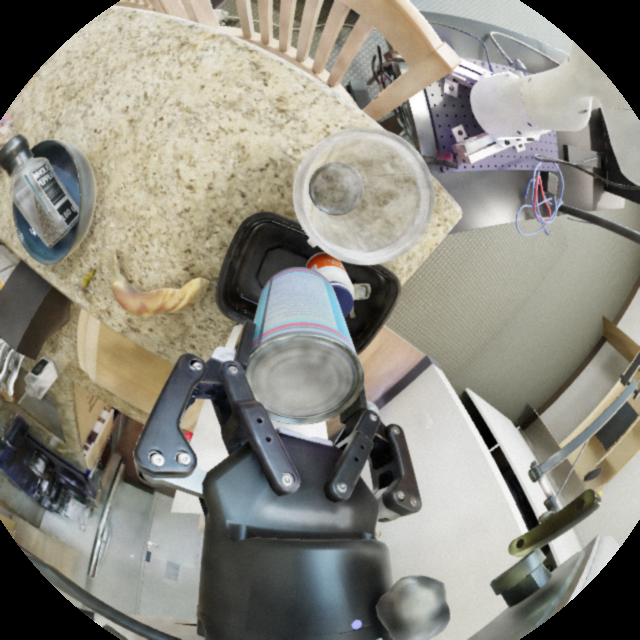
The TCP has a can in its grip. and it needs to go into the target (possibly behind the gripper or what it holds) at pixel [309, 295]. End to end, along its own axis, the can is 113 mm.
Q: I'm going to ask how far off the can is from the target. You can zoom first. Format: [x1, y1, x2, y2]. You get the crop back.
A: [100, 50, 450, 400]
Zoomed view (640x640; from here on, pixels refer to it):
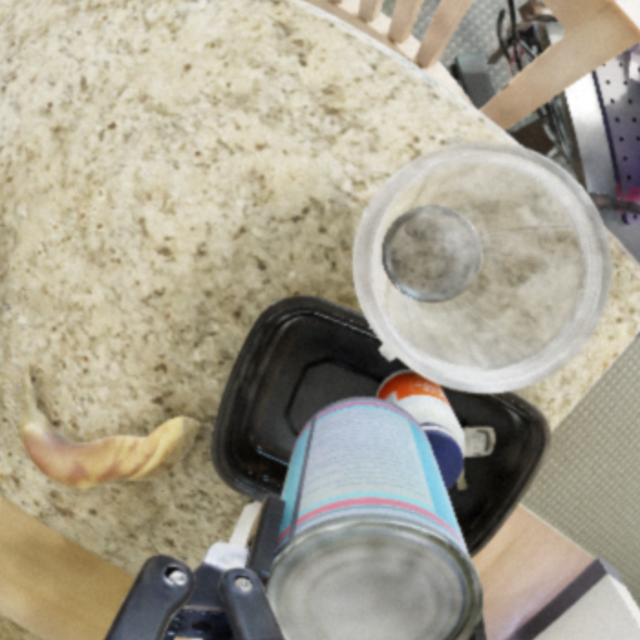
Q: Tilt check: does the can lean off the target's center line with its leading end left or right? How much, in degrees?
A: 0°
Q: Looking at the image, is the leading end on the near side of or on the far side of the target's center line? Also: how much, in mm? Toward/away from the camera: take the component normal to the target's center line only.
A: Near side, 28.0 mm
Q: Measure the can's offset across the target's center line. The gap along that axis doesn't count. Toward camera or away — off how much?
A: 28.0 mm toward the camera.
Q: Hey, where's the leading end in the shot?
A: x=362, y=461
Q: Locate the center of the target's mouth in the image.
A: x=383, y=449
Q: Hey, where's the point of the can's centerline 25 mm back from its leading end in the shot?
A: x=363, y=484
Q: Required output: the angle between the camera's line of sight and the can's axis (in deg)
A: 26°
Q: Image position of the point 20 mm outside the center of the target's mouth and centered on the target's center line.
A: x=384, y=462
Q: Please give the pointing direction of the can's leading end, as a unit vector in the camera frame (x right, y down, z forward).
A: [-0.09, -0.50, 0.86]
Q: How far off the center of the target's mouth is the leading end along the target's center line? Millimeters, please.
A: Unclear from this far: about 44 to 77 mm. A closer look would help.
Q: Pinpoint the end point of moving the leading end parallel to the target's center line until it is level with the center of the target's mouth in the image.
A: x=360, y=412
